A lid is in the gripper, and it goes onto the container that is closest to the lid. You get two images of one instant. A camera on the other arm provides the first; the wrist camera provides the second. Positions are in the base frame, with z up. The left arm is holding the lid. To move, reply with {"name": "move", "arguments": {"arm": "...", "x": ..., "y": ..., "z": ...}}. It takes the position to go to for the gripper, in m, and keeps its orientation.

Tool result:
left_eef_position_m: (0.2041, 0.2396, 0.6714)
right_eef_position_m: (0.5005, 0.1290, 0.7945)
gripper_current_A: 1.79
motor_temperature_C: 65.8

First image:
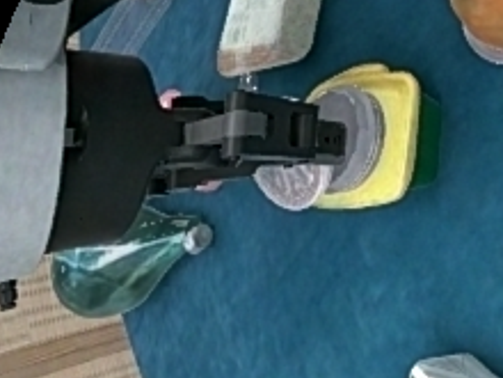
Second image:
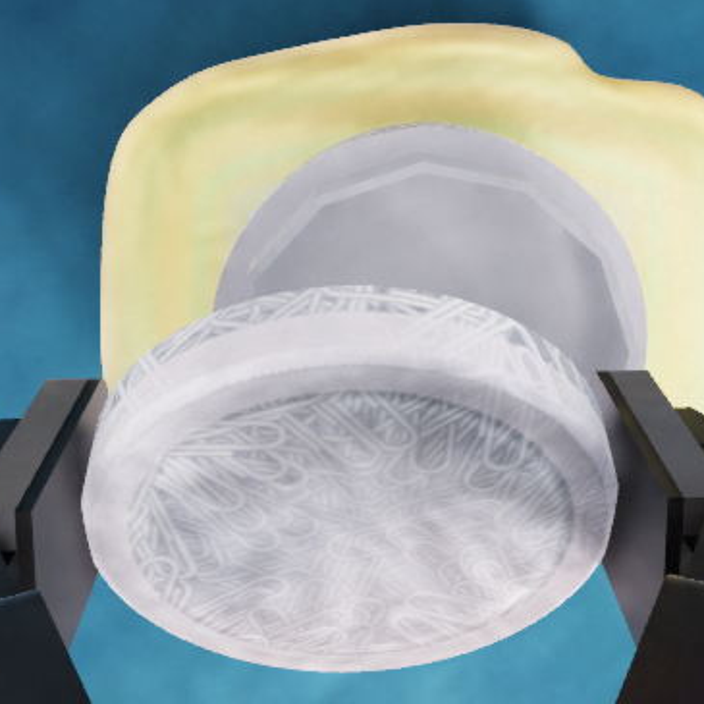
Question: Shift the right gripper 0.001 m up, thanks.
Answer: {"name": "move", "arguments": {"arm": "right", "x": 0.5005, "y": 0.1290, "z": 0.7955}}
